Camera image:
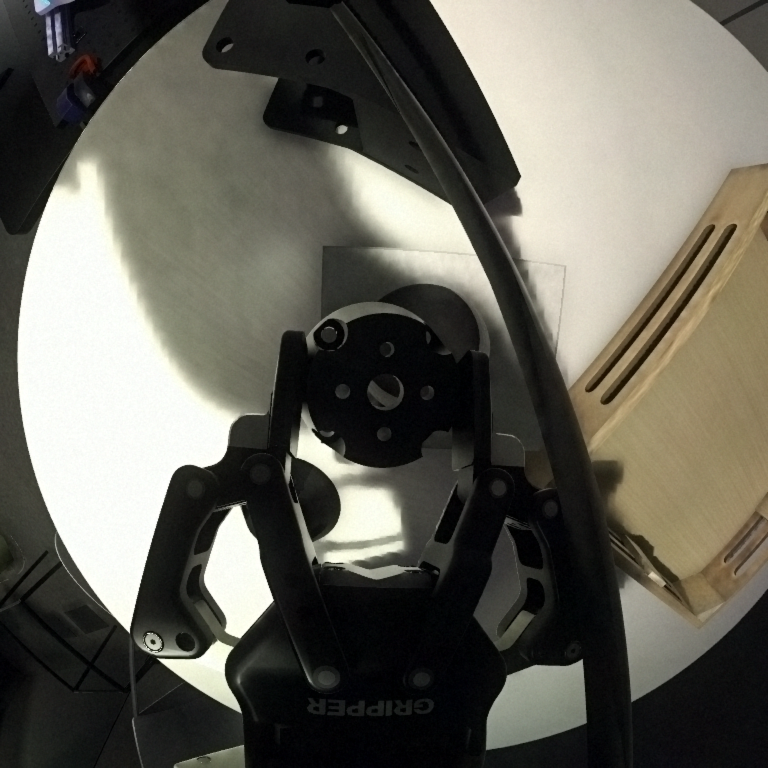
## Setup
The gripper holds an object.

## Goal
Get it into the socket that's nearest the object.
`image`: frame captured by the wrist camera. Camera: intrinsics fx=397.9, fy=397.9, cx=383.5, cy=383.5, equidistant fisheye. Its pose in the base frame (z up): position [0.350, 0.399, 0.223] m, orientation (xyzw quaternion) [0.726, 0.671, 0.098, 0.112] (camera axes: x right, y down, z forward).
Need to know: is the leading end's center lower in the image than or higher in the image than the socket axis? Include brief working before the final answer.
Leading end at (373, 381), socket at (423, 352)
Gap along the axis ≈ 30.5 mm
Pushed straight in, it lands at (375, 362)
Its miss has a component of 10.5 px toward the bottom of the picture
Scale that way ≈ 2.09 px/mm
Offset = 10.5 / 2.09 = 5.0 mm
So: Lower

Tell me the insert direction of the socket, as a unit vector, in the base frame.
[0.00, 0.00, -1.00]

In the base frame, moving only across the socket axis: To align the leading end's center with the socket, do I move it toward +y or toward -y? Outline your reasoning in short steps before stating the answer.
Move to the right ≈ 22.5 mm, along [0.08, 1.00, 0.00]
Move toward the bottom of the picture ≈ -5.0 mm, along [1.00, -0.08, 0.00]
y: 22.5 × 1.0 + -5.0 × -0.08 = 22.9 mm
So: +y

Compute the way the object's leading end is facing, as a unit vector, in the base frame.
[0.19, -0.15, -0.97]

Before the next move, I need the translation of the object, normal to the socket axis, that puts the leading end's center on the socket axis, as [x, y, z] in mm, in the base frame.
[-3.2, 22.8, 0.0]

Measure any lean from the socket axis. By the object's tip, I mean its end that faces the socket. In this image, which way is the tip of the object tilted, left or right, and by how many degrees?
Left, 8 degrees

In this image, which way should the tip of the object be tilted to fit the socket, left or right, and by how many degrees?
Right, 8 degrees

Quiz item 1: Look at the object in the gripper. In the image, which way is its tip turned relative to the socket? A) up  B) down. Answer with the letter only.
B

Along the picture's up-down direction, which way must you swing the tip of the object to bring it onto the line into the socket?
Upward

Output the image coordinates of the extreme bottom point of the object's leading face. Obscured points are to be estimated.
(375, 458)

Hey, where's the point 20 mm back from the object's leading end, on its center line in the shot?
(379, 386)

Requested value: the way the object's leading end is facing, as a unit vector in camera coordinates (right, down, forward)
[-0.13, -0.09, 0.99]

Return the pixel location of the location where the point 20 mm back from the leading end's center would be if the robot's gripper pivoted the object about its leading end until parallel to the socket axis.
(371, 398)
